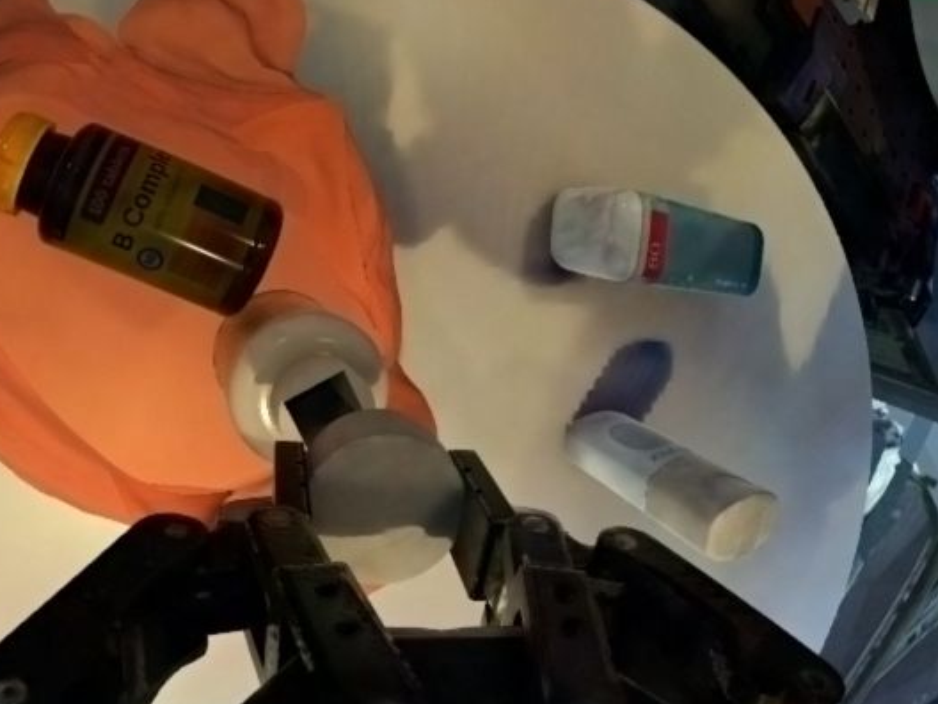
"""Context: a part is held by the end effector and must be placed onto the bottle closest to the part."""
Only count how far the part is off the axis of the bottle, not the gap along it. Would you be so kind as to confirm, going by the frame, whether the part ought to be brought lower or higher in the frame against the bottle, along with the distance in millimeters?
Higher, 3.9 mm

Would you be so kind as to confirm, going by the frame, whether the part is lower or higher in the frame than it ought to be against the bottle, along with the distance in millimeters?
Lower, 3.9 mm

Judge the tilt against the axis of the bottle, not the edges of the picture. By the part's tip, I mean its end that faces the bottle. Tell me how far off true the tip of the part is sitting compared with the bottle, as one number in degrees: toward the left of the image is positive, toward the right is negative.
-10°

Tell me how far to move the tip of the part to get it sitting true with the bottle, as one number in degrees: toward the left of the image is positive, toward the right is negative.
10°

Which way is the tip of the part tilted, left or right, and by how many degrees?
Right, 10 degrees

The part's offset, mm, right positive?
1.3 mm

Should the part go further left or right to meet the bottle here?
left

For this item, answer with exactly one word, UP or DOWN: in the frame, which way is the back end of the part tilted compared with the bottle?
DOWN

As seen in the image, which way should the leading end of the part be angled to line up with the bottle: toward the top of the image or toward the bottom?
bottom

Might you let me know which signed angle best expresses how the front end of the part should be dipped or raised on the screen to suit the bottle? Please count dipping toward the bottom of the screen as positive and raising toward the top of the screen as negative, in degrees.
+3°
